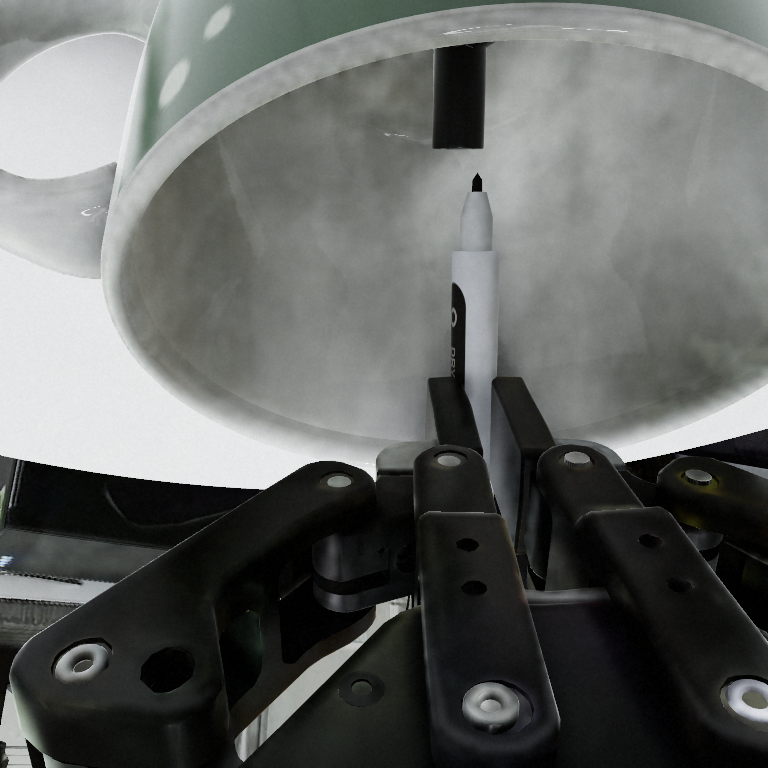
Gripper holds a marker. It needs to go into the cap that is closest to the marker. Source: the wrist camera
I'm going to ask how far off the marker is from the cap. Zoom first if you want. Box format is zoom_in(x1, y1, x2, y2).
zoom_in(370, 110, 600, 340)
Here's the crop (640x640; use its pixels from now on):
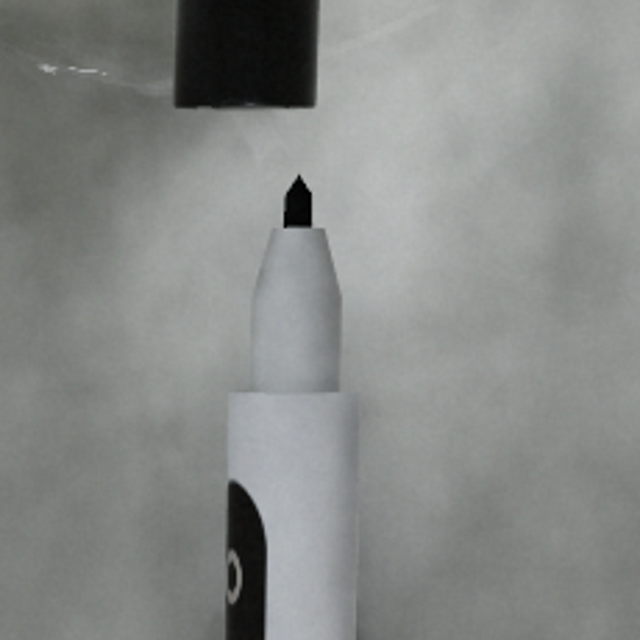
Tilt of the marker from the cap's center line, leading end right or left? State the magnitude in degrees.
left, 0.6°
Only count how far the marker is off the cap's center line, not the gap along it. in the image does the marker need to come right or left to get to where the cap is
left
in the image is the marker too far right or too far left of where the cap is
too far right
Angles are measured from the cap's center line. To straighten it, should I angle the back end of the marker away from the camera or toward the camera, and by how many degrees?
Away from the camera, 4.6 degrees
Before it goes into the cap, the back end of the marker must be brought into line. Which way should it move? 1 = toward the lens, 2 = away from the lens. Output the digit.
2
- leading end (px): (299, 173)
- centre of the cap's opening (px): (244, 108)
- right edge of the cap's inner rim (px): (297, 108)
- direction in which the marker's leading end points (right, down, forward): [0.00, -0.98, -0.19]
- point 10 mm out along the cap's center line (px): (241, 253)
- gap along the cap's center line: 4 mm
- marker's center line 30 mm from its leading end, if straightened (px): (286, 572)
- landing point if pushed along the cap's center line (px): (300, 110)
